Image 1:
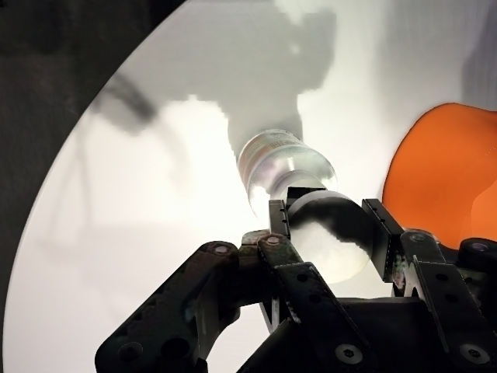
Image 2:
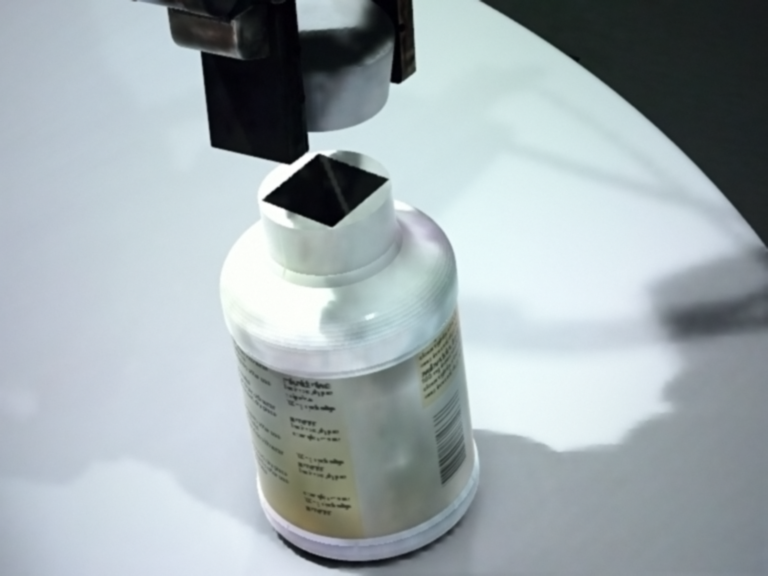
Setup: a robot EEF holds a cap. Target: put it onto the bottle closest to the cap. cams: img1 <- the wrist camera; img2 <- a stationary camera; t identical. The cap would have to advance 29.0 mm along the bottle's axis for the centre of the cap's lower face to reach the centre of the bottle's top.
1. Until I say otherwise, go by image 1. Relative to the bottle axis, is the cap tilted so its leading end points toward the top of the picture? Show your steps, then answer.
Leading end at [323, 231]
10 mm back along its center line: [327, 237]
If it were straight, that would be at [330, 240]
The difference has a component of 3.0 px toward the top of the picture
At about 2.05 px/mm, that's 3.0 / 2.05 = 1.5 mm
Its tail end leans asin(1.5 / 10) = 9° that way, so its leading end points toward the bottom of the picture
Answer: no
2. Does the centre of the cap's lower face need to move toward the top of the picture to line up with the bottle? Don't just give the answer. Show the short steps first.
Leading end at [323, 231], bottle at [304, 206]
Gap along the axis ≈ 29.0 mm
Pushed straight on, it lands at [306, 208]
Its miss has a component of 2.5 px toward the bottom of the picture
Scale that way ≈ 1.71 px/mm
Offset = 2.5 / 1.71 = 1.5 mm
Answer: yes
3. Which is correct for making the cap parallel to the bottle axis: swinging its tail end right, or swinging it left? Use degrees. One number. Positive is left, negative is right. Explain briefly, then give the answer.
Leading end at [323, 231]
10 mm back along its center line: [327, 237]
If it were straight, that would be at [330, 240]
The difference has a component of 3.0 px left
At about 2.18 px/mm, that's 3.0 / 2.18 = 1.4 mm
Its tail end leans asin(1.4 / 10) = 8° that way, so its leading end points right
Answer: -8
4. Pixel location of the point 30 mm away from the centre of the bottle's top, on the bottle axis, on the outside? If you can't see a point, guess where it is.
[322, 229]
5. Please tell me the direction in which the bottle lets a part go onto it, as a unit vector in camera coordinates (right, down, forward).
[-0.12, -0.31, 0.94]
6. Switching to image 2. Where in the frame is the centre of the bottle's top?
[324, 189]
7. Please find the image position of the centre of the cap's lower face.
[300, 84]
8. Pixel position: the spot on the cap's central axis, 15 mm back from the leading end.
[305, 25]
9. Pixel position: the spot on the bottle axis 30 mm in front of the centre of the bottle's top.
[307, 79]
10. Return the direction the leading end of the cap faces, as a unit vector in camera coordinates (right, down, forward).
[-0.09, 0.80, 0.59]
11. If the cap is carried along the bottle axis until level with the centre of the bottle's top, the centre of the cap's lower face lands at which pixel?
[317, 190]
